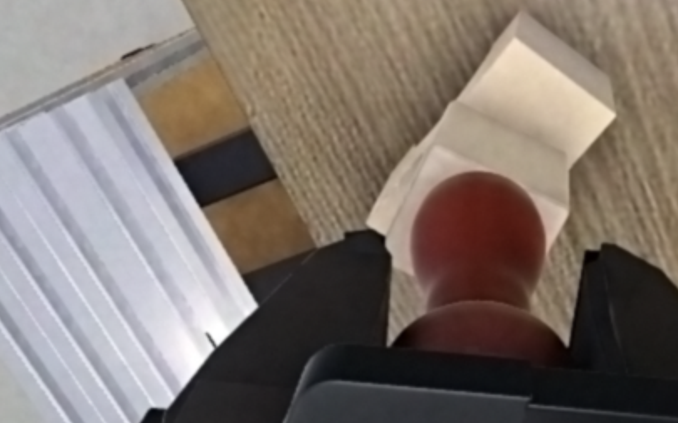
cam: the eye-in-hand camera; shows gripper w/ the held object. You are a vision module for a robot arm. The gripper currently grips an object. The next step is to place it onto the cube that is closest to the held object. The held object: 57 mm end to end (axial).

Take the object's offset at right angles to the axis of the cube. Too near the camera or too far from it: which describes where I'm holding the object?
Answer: Too near the camera.

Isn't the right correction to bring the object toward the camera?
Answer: No

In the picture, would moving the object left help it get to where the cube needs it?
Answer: Yes

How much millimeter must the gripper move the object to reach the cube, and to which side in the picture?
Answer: 1 mm to the left

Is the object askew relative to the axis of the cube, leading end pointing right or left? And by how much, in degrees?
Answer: Left, 6°

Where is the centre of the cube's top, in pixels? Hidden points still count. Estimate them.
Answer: x=471, y=237

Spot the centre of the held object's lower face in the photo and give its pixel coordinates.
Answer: x=477, y=225

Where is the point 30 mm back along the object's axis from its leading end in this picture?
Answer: x=477, y=323

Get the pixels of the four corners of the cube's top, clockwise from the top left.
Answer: x=431, y=143, x=575, y=213, x=509, y=324, x=373, y=260

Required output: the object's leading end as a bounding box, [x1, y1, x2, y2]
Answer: [415, 168, 540, 280]

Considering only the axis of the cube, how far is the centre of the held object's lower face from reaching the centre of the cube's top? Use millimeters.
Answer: 3 mm

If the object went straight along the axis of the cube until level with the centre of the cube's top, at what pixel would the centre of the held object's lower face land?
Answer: x=479, y=218
